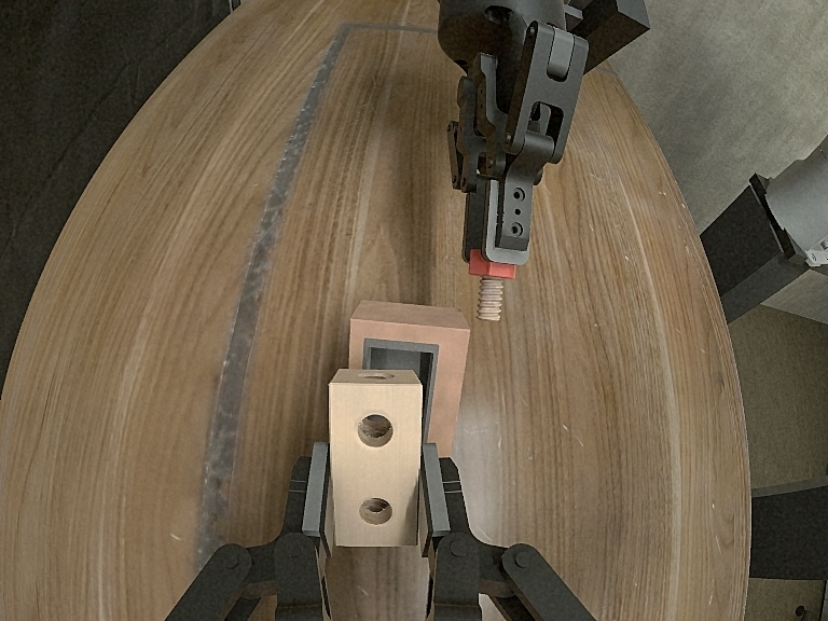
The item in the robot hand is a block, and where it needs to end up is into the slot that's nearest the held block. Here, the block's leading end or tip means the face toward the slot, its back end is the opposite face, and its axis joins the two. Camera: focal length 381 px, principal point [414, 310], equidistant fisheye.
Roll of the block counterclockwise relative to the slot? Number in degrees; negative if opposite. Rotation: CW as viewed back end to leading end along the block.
3

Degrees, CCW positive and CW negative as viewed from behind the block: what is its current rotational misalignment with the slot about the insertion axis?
3°

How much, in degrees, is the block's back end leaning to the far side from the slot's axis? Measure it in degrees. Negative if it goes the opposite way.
-14

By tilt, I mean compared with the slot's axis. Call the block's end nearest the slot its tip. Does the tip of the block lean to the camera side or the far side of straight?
It leans to the far side, by 14°.

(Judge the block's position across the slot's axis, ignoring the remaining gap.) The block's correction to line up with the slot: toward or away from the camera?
Away
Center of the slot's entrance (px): [395, 409]
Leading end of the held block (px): [375, 443]
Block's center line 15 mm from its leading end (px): [375, 457]
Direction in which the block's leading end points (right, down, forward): [-0.10, 0.00, 1.00]
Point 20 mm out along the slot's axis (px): [393, 430]
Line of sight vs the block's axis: 20°
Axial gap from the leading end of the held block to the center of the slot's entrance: 36 mm
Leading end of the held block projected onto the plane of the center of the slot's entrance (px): [382, 402]
